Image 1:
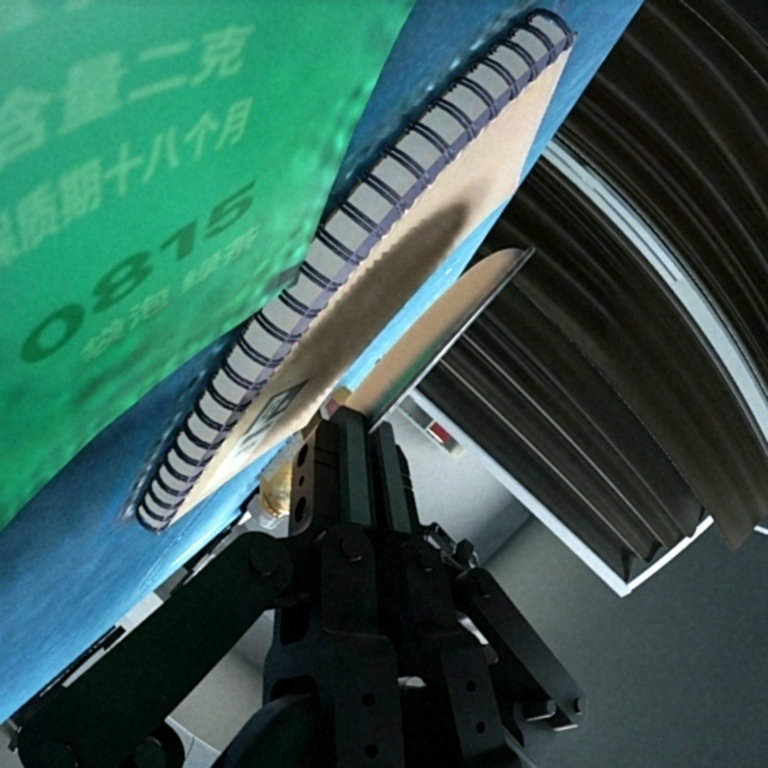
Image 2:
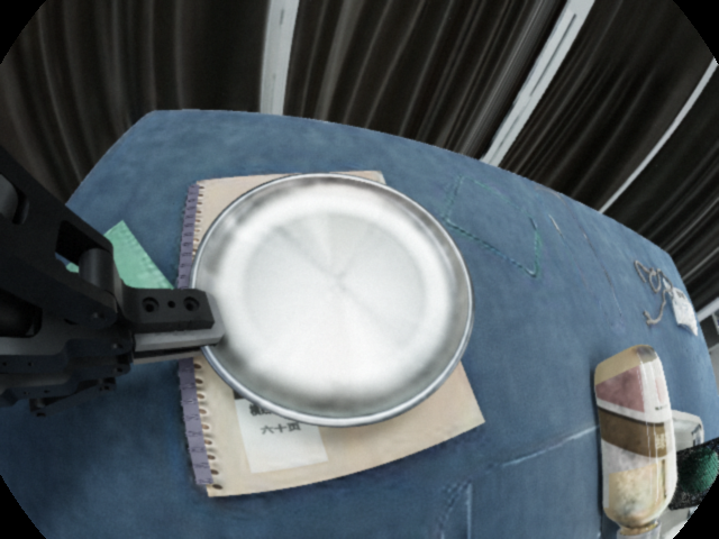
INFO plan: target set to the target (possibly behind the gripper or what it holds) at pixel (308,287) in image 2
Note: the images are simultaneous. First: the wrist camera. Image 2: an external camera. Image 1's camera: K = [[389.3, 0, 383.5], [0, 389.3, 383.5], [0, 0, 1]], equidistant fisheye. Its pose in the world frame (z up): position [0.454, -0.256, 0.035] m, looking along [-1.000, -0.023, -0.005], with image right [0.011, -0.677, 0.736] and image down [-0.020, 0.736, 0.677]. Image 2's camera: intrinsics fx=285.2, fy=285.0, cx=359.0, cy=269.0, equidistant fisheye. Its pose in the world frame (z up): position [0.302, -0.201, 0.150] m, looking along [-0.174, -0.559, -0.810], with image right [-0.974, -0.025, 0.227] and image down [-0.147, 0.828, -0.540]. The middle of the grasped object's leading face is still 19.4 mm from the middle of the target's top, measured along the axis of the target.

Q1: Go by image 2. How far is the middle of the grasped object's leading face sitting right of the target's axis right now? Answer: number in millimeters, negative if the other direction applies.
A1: +13.9

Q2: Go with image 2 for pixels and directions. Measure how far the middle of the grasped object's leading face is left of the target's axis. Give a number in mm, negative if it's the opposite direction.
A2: -13.9

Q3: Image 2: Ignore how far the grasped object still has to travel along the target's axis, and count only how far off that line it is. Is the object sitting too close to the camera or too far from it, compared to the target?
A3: Too close

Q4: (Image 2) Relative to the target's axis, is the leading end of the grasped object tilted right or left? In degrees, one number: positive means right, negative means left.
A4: +3.3

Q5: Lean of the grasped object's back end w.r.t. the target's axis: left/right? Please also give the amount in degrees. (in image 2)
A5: 3.3° left
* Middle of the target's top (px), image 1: (375, 309)
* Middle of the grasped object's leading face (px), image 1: (400, 354)
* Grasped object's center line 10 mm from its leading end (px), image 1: (417, 370)
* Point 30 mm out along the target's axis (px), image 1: (430, 359)
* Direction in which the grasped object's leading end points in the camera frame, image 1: [-0.74, -0.67, 0.06]
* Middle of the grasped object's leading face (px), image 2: (337, 281)
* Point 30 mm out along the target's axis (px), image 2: (313, 256)
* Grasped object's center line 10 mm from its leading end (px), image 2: (339, 270)
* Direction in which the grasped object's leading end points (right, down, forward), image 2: [-0.17, 0.55, 0.82]
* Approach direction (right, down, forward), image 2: [-0.23, 0.54, 0.81]
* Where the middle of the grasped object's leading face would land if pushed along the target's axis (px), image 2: (331, 299)
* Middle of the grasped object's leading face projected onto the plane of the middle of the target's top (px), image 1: (367, 324)

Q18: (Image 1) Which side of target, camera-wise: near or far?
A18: Far.

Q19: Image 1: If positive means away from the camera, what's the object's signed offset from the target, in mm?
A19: +12.7 mm
